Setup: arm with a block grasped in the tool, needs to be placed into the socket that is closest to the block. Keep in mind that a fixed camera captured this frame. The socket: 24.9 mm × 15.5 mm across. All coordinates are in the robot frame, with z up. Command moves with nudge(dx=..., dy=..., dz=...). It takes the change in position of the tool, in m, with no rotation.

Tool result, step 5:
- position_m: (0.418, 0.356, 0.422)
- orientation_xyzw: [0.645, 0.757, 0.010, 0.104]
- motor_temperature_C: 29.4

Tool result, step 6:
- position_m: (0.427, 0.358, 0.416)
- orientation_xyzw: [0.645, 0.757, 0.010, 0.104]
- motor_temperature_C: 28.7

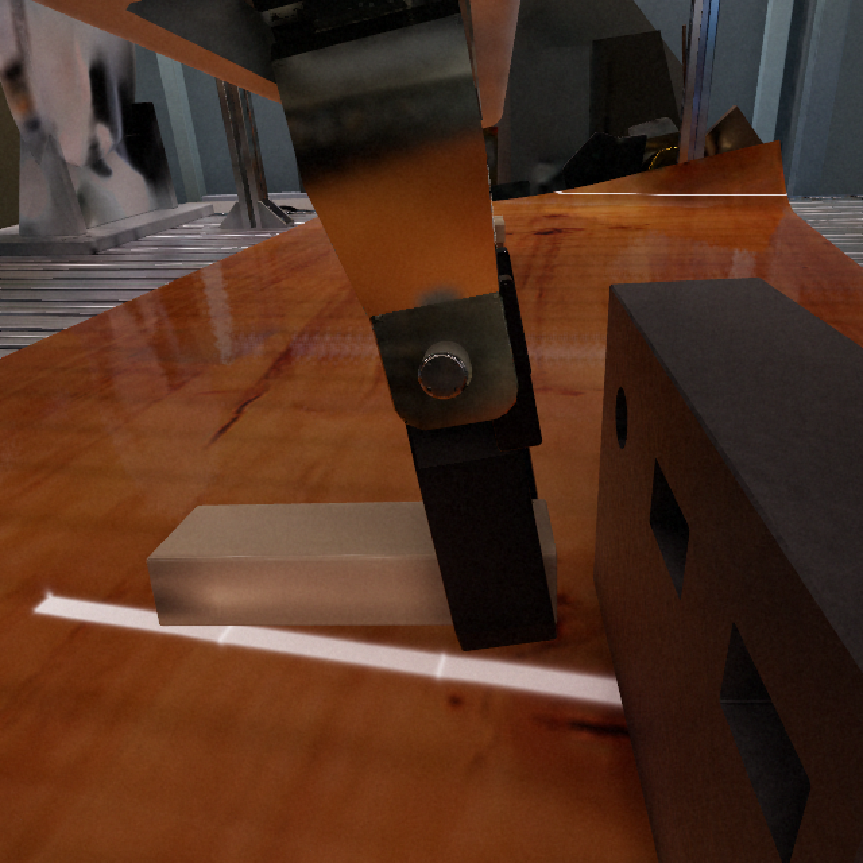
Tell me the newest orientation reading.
[0.645, 0.757, 0.010, 0.104]
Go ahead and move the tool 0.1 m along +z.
nudge(dx=0.000, dy=0.000, dz=0.100)
